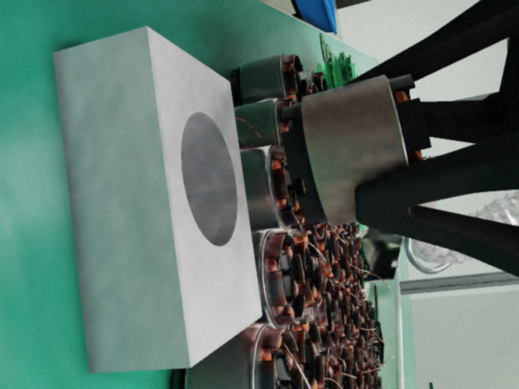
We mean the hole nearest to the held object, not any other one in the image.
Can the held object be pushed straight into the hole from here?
No. Swing the held object's tail end 3° down in the image and 3° closer to the camera, pivoting on its leading end. Shift the held object 0.1 cm up in the image and 0.6 cm closer to the camera. Then push it straight in.
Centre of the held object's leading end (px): [298, 166]
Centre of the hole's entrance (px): [212, 179]
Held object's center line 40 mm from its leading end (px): [419, 138]
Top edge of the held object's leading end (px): [284, 107]
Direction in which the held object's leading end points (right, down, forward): [-0.95, 0.21, 0.24]
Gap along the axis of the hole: 2.9 cm
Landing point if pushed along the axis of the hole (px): [219, 180]
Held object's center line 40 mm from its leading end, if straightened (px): [421, 145]
